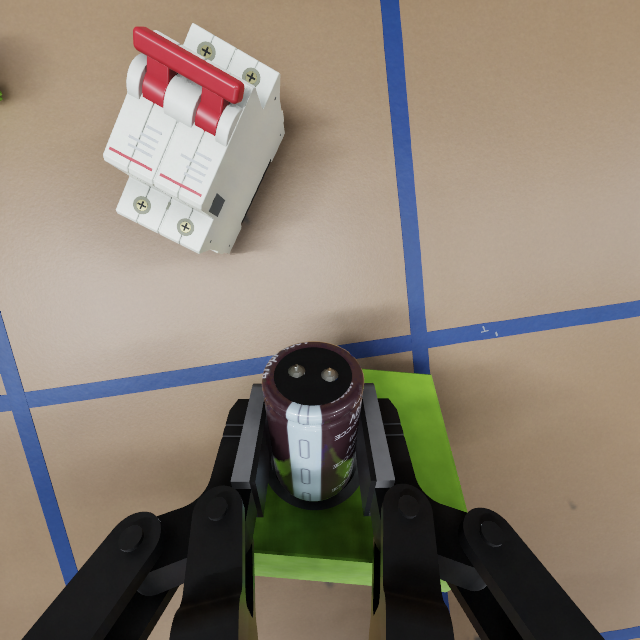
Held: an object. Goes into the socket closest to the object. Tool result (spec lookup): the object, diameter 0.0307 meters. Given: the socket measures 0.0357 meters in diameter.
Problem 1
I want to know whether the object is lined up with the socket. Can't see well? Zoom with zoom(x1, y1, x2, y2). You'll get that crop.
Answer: zoom(140, 310, 390, 560)
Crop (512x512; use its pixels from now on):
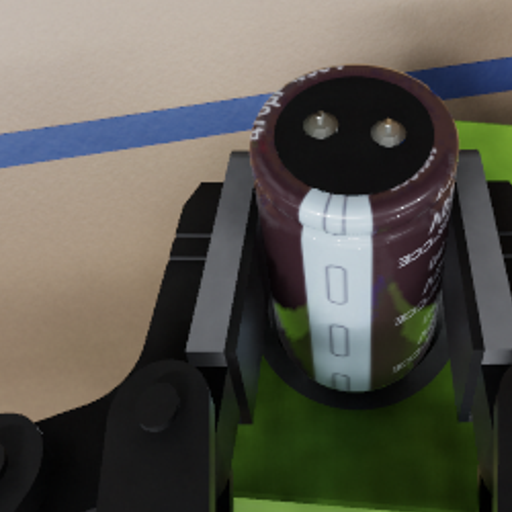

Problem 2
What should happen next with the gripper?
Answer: Tilt the object's back end 3.7° right and 4.2° closer to the camera, pivoting on its leading end. Move the object 5 mm farther from the camera. Then slide it straight in.

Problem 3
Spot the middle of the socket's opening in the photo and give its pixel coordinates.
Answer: (357, 290)

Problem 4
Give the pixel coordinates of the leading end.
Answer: (356, 310)

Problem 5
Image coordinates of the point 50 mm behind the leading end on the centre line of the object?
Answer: (354, 131)

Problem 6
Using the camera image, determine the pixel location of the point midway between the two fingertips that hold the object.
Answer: (355, 209)

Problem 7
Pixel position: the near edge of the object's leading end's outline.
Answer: (346, 394)

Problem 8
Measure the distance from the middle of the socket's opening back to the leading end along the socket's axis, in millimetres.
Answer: 2 mm

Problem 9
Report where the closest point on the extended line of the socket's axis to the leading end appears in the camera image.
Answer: (357, 286)

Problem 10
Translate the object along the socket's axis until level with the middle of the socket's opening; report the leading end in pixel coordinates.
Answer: (356, 314)
